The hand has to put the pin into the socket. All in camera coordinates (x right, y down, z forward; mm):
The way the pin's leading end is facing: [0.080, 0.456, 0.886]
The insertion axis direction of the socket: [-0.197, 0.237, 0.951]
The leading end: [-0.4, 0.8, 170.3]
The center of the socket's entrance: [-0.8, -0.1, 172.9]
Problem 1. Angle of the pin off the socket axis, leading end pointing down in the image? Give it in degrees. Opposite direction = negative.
13
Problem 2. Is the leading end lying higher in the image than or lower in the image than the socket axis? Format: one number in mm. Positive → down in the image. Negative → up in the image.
2
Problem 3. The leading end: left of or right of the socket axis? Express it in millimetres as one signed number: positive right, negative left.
0
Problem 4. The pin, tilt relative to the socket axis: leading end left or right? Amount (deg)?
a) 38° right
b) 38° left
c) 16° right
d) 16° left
c
